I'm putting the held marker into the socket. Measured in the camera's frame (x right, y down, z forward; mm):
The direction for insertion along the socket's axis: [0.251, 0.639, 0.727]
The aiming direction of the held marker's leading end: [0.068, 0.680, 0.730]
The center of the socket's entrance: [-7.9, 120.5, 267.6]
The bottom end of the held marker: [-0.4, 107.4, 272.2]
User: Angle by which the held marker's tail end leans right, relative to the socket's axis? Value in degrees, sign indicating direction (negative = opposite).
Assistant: 10.6
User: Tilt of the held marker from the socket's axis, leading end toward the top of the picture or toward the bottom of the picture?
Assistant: down
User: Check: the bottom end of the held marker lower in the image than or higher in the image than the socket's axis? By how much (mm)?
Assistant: 12.9 mm higher
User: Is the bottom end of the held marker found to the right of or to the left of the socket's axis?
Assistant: right
